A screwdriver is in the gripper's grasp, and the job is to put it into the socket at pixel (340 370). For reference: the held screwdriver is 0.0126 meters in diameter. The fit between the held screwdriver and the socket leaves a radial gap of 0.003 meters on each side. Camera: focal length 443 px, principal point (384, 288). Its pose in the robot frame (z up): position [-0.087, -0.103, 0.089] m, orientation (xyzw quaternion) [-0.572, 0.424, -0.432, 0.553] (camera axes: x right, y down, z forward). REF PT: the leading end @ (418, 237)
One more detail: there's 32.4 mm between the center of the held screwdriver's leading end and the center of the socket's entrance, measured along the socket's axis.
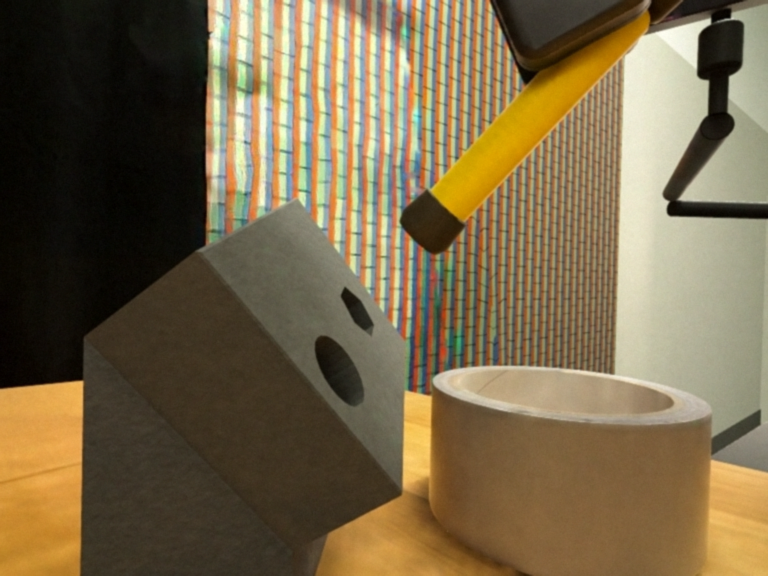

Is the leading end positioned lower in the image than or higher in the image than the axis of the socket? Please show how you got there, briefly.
Leading end at (418, 237), socket at (340, 370)
Gap along the axis ≈ 32.4 mm
Pushed straight in, it lands at (300, 316)
Its miss has a component of 66.9 px up in the image
Scale that way ≈ 4.33 px/mm
Offset = 66.9 / 4.33 = 15.5 mm
Answer: Higher

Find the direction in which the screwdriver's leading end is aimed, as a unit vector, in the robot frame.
[0.14, 0.70, -0.70]

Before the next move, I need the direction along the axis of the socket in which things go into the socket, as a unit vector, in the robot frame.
[0.00, 0.83, -0.56]

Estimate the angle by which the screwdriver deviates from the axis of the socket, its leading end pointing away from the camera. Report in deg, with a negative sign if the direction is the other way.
7

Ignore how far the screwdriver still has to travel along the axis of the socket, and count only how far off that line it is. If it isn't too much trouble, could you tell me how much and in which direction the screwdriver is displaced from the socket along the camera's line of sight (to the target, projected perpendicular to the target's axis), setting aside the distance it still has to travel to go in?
2.5 mm toward the camera

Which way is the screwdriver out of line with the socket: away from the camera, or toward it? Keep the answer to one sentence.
It is out of line toward the camera.

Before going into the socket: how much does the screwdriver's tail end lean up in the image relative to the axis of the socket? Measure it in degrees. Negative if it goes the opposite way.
12
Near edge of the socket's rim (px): (327, 382)
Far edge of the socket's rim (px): (351, 359)
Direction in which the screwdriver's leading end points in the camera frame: [-0.65, 0.68, 0.33]
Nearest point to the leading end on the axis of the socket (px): (458, 297)
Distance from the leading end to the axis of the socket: 15.7 mm
